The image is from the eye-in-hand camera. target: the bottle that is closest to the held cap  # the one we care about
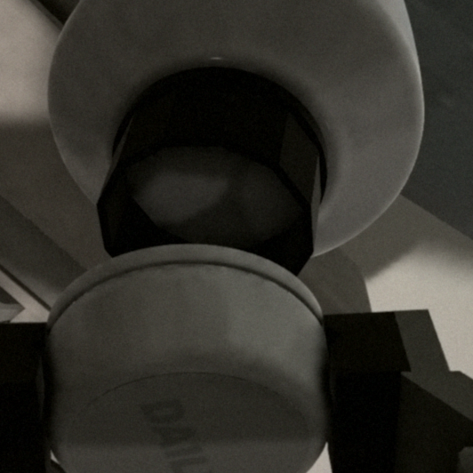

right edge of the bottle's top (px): (313, 253)
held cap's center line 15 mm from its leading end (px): (187, 423)
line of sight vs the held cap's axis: 51.0°
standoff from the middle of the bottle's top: 22.2 mm
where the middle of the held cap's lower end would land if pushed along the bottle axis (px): (206, 242)
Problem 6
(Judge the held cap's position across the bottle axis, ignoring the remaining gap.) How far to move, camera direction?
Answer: 2.6 mm toward the camera.
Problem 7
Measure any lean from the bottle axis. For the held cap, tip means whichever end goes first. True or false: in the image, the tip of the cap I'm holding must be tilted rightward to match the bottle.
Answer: True
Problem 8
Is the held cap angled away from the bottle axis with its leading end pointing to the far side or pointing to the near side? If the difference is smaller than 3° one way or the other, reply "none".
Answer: near side
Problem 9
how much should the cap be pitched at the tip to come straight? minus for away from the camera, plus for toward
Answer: -6.3°
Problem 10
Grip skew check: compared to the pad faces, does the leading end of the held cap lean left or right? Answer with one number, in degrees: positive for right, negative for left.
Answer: -0.4
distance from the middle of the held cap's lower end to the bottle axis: 2.7 mm
